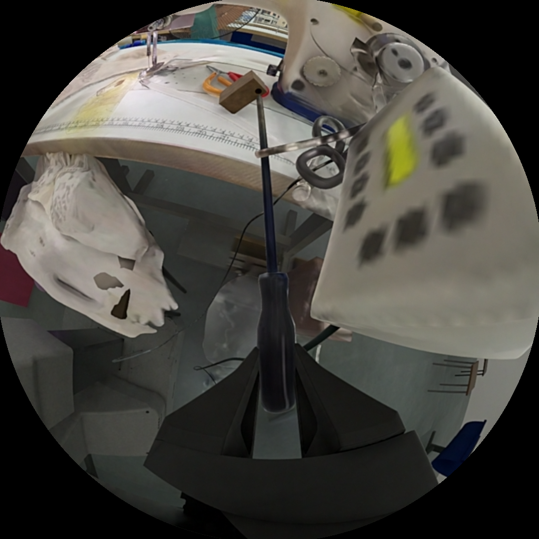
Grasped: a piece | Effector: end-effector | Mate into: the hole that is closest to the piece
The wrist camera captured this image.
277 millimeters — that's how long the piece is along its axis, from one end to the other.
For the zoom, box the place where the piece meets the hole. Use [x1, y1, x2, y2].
[210, 50, 310, 150]
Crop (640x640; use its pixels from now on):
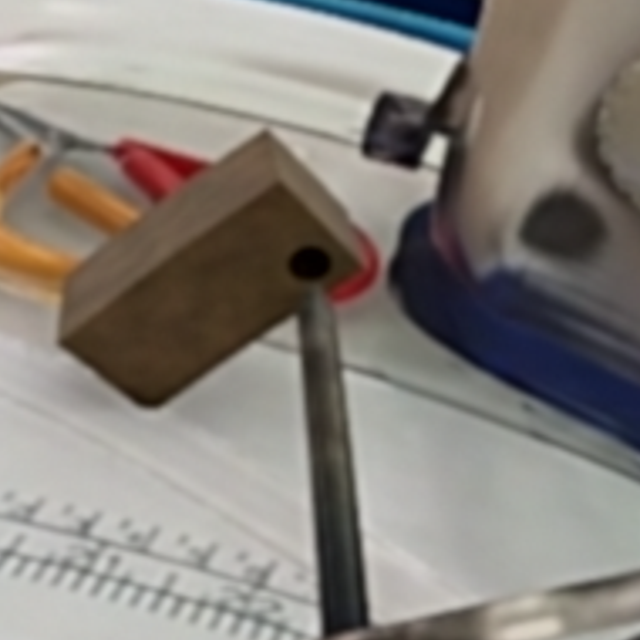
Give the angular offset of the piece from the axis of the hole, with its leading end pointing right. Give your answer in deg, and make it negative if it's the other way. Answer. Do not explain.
4
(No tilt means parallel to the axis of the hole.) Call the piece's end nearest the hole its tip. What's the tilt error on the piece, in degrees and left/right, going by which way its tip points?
4° right
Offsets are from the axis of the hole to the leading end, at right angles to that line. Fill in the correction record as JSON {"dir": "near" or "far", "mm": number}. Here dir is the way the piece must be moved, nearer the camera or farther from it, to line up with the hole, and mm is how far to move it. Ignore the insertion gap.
{"dir": "near", "mm": 3.5}
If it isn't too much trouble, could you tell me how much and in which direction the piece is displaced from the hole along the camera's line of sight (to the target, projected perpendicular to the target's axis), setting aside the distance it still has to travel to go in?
3.5 mm away from the camera
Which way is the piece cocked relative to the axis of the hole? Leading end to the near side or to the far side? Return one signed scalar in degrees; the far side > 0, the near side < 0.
-3
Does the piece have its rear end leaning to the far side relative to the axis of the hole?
yes
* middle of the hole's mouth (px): (310, 264)
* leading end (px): (313, 286)
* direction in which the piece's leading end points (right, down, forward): [-0.06, -0.99, 0.15]
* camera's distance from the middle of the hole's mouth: 23.2 cm
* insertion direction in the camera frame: [-0.13, -0.97, 0.20]
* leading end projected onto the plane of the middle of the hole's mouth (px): (312, 280)
